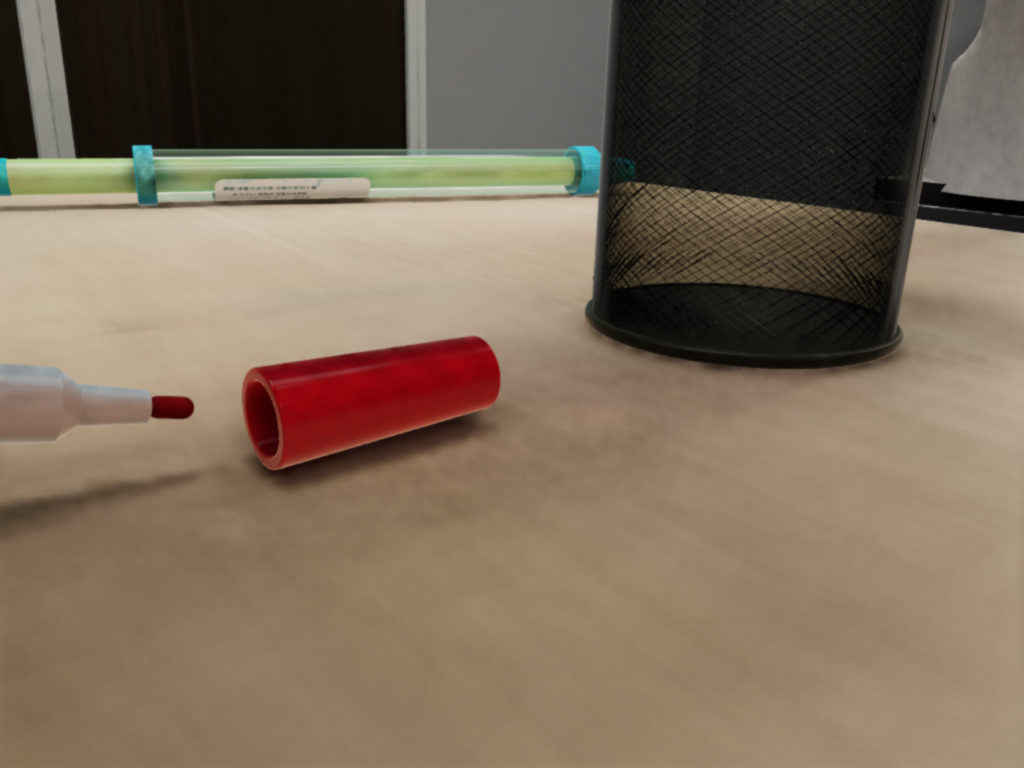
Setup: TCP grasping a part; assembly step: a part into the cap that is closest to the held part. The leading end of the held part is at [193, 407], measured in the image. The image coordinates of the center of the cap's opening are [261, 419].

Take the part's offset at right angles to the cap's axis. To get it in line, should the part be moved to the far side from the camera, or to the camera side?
To the camera side, 6 mm.
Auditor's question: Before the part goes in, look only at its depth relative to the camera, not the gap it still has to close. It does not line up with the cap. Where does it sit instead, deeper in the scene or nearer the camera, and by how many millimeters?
Deeper in the scene, 6 mm
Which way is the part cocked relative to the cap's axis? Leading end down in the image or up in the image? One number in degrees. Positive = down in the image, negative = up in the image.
+13
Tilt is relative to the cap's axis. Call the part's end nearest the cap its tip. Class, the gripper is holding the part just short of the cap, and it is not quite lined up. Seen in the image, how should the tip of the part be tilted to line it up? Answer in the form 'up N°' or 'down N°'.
up 13°
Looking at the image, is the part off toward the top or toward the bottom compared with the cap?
It's off toward the top of the image.
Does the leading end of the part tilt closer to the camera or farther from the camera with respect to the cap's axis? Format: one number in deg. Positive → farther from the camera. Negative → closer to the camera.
+4
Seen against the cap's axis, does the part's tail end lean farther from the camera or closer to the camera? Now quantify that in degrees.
closer, 4 degrees
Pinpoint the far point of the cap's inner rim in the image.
[248, 421]
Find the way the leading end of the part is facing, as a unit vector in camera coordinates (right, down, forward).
[0.77, 0.04, 0.64]
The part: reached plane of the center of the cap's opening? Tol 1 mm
no
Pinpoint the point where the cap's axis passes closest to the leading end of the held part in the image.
[209, 430]
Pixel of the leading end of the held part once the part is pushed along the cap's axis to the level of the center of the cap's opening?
[243, 397]
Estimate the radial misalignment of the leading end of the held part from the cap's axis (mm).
7 mm
